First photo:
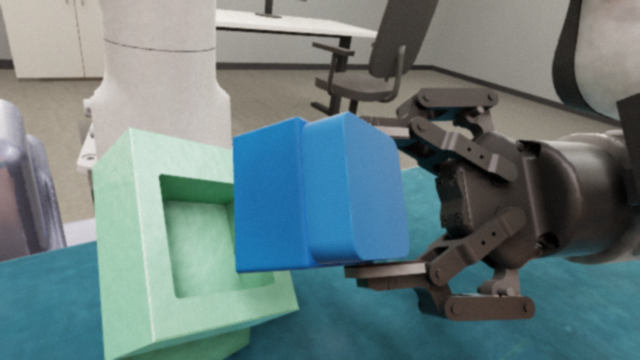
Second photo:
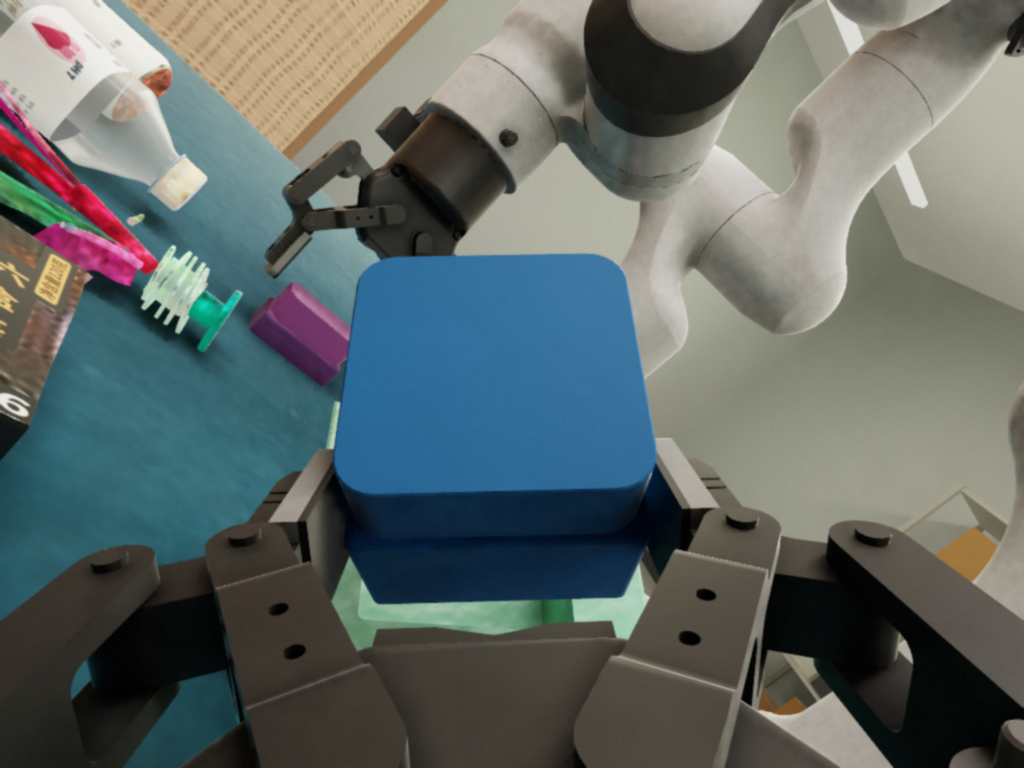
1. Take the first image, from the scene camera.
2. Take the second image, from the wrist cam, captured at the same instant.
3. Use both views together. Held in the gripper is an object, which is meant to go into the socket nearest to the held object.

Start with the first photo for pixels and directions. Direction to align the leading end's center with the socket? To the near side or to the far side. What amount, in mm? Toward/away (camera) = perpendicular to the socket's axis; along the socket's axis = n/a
7.6 mm to the near side

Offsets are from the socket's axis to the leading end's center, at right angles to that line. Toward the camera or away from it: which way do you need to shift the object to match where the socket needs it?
Toward

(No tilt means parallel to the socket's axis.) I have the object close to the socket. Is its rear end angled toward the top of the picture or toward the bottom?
Bottom

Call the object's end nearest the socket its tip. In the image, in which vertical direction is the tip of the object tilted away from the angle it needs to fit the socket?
Up
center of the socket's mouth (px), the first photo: [221, 232]
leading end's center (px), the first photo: [277, 207]
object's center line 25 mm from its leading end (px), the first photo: [316, 201]
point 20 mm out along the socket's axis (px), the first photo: [242, 219]
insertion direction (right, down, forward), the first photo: [-0.73, 0.43, 0.53]
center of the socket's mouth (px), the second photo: [470, 527]
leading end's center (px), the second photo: [497, 485]
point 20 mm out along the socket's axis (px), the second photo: [483, 495]
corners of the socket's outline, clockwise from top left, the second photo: [378, 434], [557, 456], [575, 632], [357, 619]
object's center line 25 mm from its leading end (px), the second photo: [496, 441]
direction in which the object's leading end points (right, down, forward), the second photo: [0.00, 0.57, 0.82]
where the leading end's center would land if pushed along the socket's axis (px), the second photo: [469, 550]
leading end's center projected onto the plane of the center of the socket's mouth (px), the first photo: [232, 233]

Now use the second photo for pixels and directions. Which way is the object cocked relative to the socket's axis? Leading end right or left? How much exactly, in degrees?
11° right
